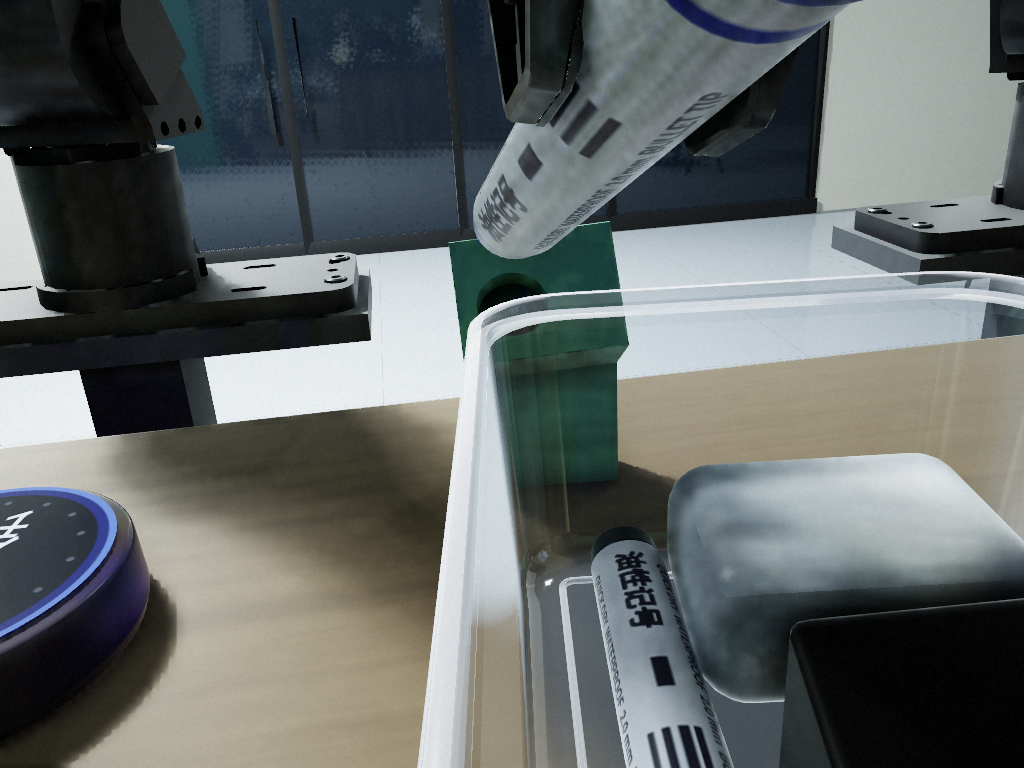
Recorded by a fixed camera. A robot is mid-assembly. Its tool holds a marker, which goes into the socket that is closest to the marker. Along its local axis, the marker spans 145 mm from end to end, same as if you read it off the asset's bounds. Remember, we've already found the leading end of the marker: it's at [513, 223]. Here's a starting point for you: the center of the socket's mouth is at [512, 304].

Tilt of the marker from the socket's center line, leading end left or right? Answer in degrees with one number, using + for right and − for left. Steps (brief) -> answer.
Leading end at [513, 223]
50 mm back along its center line: [583, 139]
If it were straight, that would be at [509, 98]
The difference has a component of 73.6 px right
At about 7.78 px/mm, that's 73.6 / 7.78 = 9.5 mm
Its back end leans asin(9.5 / 50) = 11° that way, so its leading end points left
Final answer: -11

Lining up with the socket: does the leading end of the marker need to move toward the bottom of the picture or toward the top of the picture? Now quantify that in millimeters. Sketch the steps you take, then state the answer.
Leading end at [513, 223], socket at [512, 304]
Gap along the axis ≈ 53.3 mm
Pushed straight in, it lands at [515, 291]
Its miss has a component of 12.3 px toward the top of the picture
Scale that way ≈ 3.93 px/mm
Offset = 12.3 / 3.93 = 3.1 mm
Final answer: down, 3.1 mm

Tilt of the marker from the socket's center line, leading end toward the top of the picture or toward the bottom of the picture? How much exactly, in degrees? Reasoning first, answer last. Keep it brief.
Leading end at [513, 223]
50 mm back along its center line: [583, 139]
If it were straight, that would be at [509, 98]
The difference has a component of 37.7 px toward the bottom of the picture
At about 7.39 px/mm, that's 37.7 / 7.39 = 5.1 mm
Its back end leans asin(5.1 / 50) = 6° that way, so its leading end points toward the top of the picture
Final answer: up, 6°
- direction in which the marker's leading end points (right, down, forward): [-0.18, 0.03, 0.98]
